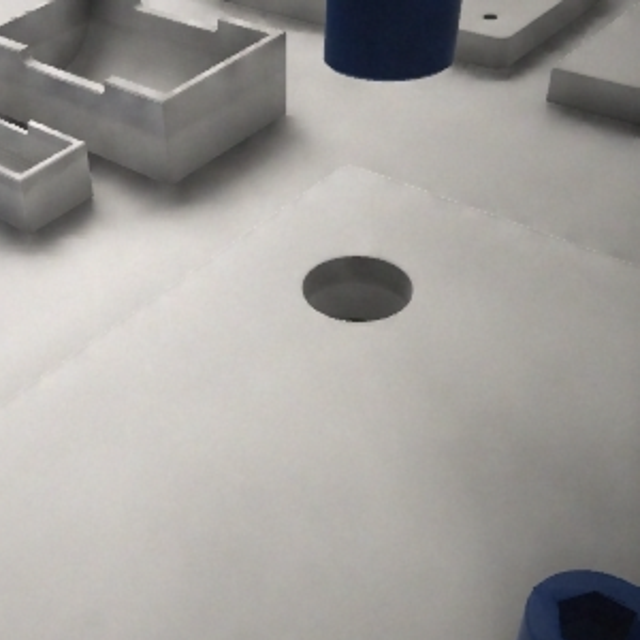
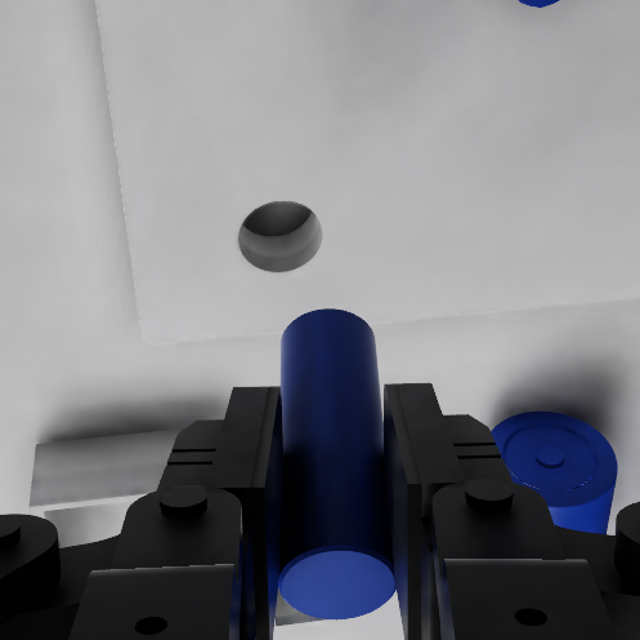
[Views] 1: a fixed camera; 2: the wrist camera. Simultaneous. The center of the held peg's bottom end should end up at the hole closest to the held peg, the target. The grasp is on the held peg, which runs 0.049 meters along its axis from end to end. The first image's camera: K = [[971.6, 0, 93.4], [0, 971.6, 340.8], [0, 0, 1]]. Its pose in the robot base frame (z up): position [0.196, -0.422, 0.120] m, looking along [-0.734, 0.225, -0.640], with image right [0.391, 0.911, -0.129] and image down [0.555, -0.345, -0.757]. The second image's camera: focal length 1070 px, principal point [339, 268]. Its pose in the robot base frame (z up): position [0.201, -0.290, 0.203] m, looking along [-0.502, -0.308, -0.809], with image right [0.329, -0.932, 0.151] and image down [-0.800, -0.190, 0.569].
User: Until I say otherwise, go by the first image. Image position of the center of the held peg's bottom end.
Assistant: [387, 61]
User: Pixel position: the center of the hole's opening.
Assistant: [357, 287]
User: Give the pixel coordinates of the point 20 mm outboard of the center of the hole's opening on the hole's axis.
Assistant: [362, 180]
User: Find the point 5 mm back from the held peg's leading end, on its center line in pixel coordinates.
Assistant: [391, 22]
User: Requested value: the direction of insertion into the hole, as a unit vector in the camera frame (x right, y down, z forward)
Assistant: [0.13, 0.76, 0.64]
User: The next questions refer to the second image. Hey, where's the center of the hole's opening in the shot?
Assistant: [281, 237]
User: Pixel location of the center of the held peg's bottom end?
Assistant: [328, 343]
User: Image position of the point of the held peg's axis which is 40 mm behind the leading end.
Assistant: [336, 532]
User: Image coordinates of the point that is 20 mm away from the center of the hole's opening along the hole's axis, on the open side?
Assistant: [292, 295]
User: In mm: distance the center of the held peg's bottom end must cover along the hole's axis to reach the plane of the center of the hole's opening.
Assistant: 41.6 mm
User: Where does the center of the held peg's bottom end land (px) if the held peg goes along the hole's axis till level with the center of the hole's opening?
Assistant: [298, 214]
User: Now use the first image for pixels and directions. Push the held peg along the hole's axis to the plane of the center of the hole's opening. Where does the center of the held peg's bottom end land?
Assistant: [370, 311]
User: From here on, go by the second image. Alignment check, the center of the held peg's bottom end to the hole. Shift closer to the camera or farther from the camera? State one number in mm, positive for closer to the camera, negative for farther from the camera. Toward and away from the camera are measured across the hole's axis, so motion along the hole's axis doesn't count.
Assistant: -4.6
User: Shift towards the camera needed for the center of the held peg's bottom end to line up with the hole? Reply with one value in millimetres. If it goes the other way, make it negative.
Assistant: -4.6
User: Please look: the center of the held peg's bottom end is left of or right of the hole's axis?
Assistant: Right
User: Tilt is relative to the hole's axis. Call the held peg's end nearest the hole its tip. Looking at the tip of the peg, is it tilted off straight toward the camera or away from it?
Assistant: Toward
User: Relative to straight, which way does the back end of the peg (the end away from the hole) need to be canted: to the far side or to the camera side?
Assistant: Camera side
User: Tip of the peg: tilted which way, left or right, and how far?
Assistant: 7° to the right
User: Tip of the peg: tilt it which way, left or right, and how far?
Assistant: 7° to the left
